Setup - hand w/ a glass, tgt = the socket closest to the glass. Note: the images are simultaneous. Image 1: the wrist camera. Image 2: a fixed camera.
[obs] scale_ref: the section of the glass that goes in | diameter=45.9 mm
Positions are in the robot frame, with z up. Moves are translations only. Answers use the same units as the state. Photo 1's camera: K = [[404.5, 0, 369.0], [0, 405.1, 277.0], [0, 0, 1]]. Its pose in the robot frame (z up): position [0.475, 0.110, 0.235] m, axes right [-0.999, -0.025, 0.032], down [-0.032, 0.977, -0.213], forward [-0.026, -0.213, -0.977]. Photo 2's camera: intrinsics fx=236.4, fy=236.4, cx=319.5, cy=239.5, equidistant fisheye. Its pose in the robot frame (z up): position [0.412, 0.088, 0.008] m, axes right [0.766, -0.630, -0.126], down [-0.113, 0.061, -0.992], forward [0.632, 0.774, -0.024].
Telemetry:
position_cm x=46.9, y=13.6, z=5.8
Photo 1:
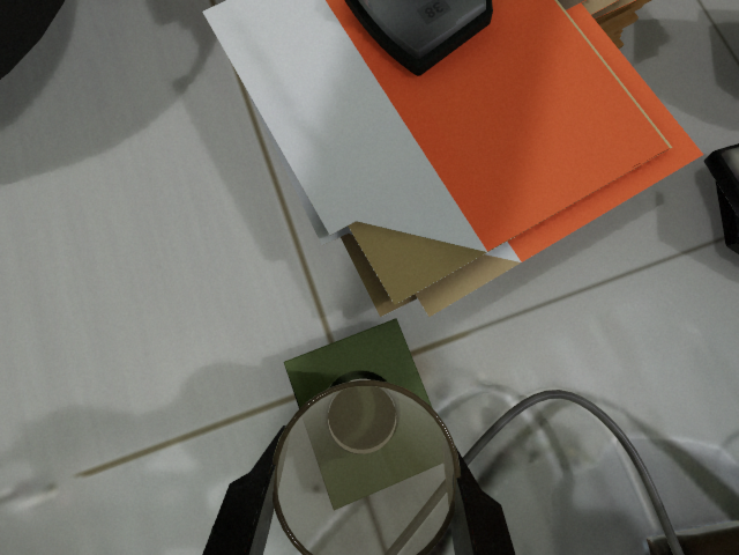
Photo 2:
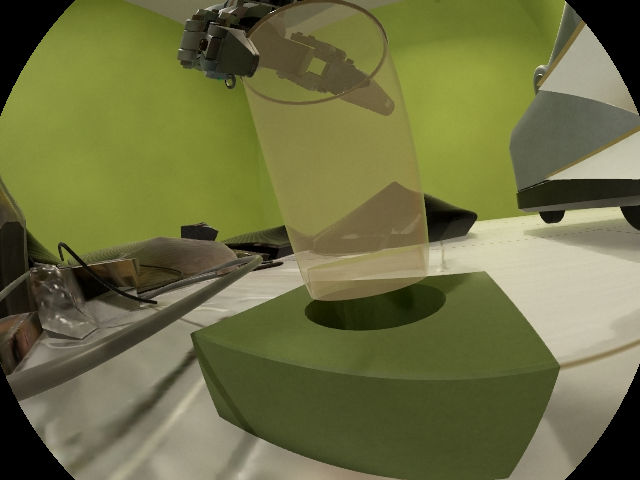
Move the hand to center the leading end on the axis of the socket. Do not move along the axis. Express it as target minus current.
x=0.1, y=-0.1, z=0.0
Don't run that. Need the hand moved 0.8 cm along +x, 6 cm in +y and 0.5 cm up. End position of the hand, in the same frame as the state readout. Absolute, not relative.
x=47.7, y=19.6, z=6.3
